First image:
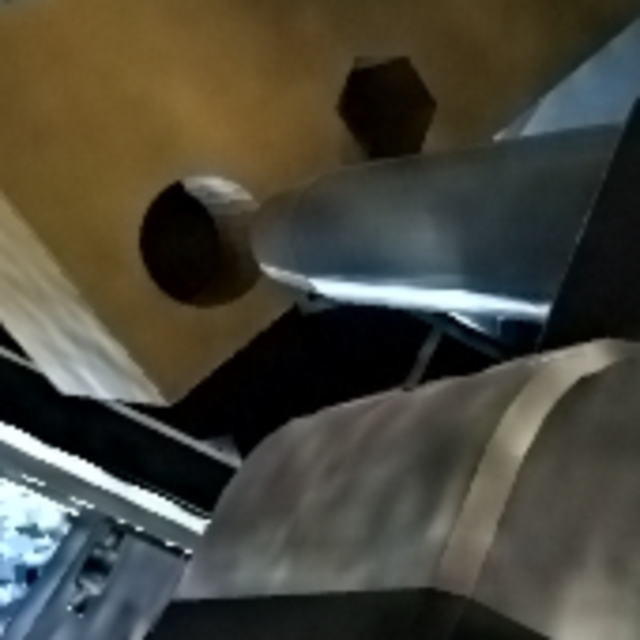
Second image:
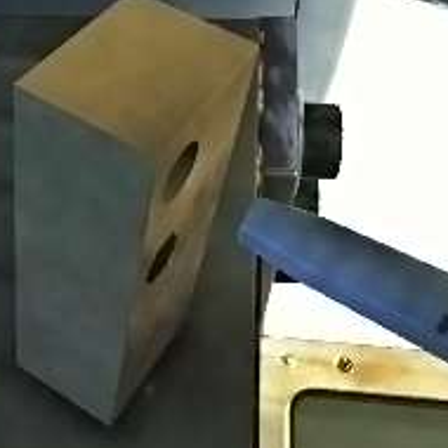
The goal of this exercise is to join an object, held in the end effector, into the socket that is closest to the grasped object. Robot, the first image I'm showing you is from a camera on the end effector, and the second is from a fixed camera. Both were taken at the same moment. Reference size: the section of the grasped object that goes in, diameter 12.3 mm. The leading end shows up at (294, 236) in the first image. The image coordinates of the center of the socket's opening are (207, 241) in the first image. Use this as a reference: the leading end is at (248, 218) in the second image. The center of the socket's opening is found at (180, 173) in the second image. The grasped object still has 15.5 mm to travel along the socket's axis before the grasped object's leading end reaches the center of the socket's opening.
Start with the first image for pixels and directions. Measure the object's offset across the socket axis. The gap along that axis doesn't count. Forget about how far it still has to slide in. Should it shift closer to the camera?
Yes
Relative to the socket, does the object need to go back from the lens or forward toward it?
Forward toward the lens, 2 mm.
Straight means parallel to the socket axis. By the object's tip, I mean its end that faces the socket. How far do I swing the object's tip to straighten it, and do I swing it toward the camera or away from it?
2.0°, toward the camera
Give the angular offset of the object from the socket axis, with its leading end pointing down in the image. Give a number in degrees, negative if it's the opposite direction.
-1.4
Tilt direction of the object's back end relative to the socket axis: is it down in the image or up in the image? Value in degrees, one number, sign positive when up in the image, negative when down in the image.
-1.4
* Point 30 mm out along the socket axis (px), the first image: (358, 227)
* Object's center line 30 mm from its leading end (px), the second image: (407, 296)
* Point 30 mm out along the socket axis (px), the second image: (325, 248)
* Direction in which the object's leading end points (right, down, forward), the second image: [-0.83, -0.41, 0.37]
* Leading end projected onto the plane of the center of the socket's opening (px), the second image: (176, 180)
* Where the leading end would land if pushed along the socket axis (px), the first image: (222, 242)
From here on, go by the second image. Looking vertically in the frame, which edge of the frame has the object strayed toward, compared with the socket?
The bottom edge
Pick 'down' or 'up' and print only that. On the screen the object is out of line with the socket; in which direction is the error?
down
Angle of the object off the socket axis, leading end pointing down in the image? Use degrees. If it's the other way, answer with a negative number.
1.5
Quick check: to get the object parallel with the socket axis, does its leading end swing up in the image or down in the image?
Up
